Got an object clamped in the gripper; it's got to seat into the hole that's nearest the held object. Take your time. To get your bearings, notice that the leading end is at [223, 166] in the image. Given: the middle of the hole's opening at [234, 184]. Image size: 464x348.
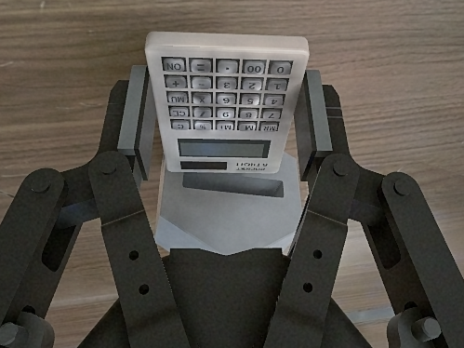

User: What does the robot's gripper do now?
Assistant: Swing the object's back end 9 deg to the right and 7 deg further from the camera, pivoting on its leading end. Shift the object 9.3 mm to the right and 10.1 mm further from the camera. Then guide it straight in.
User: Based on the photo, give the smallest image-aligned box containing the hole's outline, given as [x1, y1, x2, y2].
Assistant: [182, 169, 284, 198]
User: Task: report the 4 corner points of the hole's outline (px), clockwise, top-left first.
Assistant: [183, 169], [282, 180], [284, 198], [182, 187]
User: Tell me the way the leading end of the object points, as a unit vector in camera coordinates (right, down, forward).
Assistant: [-0.07, 0.56, 0.83]
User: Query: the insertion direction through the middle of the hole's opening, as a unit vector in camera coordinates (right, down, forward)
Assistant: [-0.25, 0.58, 0.77]
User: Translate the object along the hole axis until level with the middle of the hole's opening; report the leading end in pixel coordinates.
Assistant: [213, 191]
